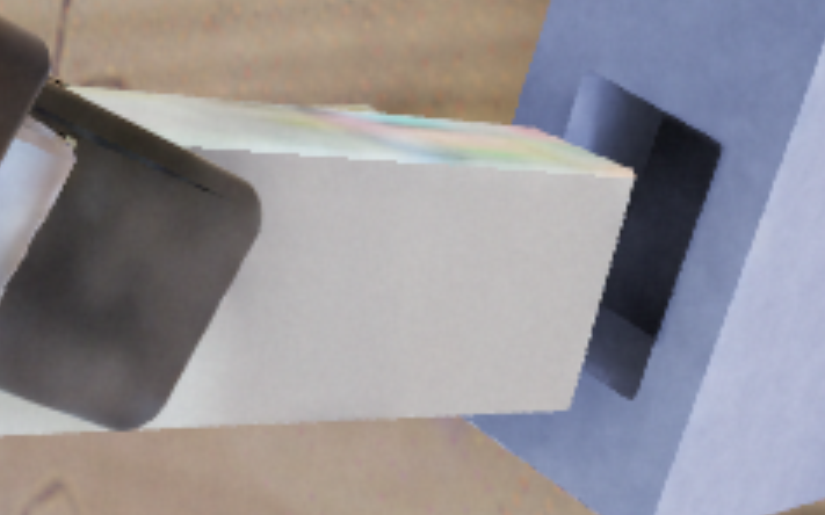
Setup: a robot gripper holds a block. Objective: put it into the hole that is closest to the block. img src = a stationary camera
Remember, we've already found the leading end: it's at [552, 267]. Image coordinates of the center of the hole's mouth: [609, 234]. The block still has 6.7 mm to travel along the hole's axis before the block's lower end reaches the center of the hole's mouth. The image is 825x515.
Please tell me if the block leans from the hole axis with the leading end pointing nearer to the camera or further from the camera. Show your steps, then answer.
If it were straight, the block would be seen about 41° from end-on
It's seen about 43° from end-on
Its tail end leans 43 - 41 = 2° further from the camera, so its leading end points nearer to the camera
Answer: nearer
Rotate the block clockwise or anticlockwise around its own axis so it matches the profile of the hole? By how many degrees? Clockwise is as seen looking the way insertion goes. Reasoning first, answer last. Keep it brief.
Across its leading end, its midline runs from [519, 384] to [585, 148]
Matched to the hole, that would run from [509, 377] to [596, 154]
So it's rolled about 7° anticlockwise
Answer: 7 degrees clockwise
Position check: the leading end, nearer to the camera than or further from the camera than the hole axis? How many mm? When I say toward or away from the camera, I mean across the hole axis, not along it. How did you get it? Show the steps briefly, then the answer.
Leading end at [552, 267], hole at [609, 234]
Gap along the axis ≈ 6.7 mm
Pushed straight in, it lands at [594, 262]
Its miss has a component of 18.2 px further from the camera
Scale that way ≈ 7.63 px/mm
Offset = 18.2 / 7.63 = 2.4 mm
Answer: 2.4 mm further
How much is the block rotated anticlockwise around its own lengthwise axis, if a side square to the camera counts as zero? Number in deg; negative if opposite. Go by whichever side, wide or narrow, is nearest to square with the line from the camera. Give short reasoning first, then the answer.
Across its leading end, its midline runs from [519, 384] to [585, 148]
Square to the camera, that would run from [547, 393] to [556, 142]
So it's rolled about 18° clockwise
Answer: -18
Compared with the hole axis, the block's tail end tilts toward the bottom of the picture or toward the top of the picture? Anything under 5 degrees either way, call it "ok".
up
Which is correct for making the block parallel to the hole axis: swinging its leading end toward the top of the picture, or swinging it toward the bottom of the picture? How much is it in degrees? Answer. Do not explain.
6 degrees up
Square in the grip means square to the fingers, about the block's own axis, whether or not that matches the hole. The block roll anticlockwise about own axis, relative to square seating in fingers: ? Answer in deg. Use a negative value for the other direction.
+1
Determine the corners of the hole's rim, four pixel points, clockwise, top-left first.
[586, 67], [724, 144], [633, 403], [504, 317]
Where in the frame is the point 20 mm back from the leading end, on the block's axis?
[405, 262]
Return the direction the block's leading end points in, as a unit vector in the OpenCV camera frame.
[0.66, 0.07, 0.75]
